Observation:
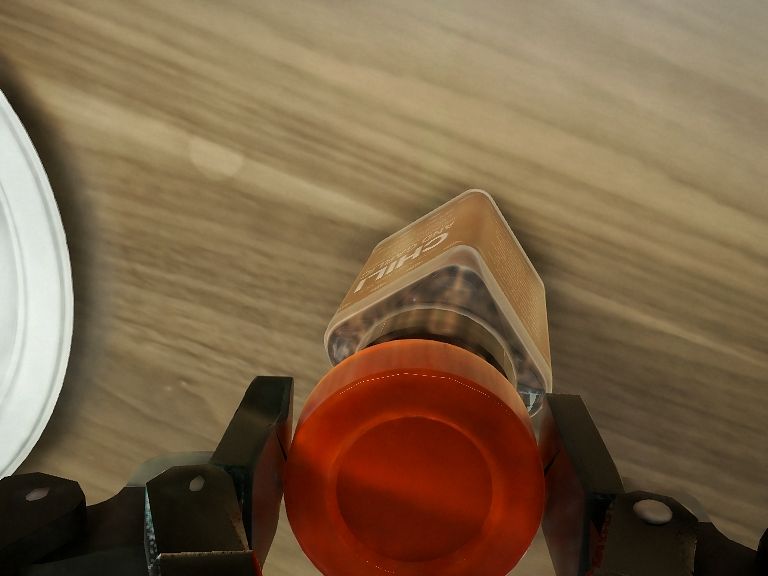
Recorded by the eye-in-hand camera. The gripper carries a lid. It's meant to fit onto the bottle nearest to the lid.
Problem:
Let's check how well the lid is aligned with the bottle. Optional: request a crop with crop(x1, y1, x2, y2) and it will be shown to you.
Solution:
crop(130, 136, 570, 576)
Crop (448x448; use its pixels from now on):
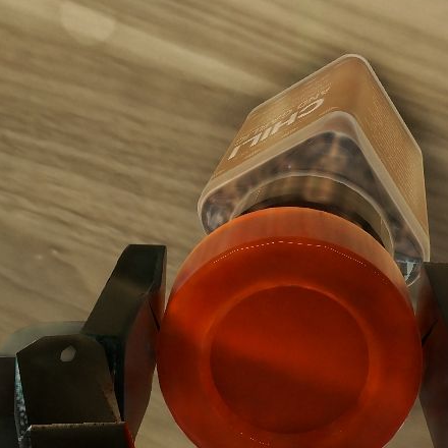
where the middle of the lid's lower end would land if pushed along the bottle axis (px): (302, 271)
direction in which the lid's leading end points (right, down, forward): [0.04, -0.22, 0.97]
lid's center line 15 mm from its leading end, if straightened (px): (278, 368)
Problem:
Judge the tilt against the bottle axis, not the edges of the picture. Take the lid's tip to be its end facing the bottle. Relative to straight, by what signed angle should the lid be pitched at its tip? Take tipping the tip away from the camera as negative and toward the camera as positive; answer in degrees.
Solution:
+6°
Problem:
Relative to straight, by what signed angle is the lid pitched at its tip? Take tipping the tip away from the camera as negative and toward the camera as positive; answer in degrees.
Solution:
-6°
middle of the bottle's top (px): (301, 278)
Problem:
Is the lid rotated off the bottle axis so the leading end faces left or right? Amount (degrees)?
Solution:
left, 5°
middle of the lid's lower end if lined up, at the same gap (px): (288, 333)
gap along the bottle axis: 22.8 mm
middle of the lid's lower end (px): (289, 324)
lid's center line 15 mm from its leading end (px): (288, 362)
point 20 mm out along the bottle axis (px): (290, 326)
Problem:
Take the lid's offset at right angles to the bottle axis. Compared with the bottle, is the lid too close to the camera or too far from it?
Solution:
Too close
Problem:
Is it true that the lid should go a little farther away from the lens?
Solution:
Yes
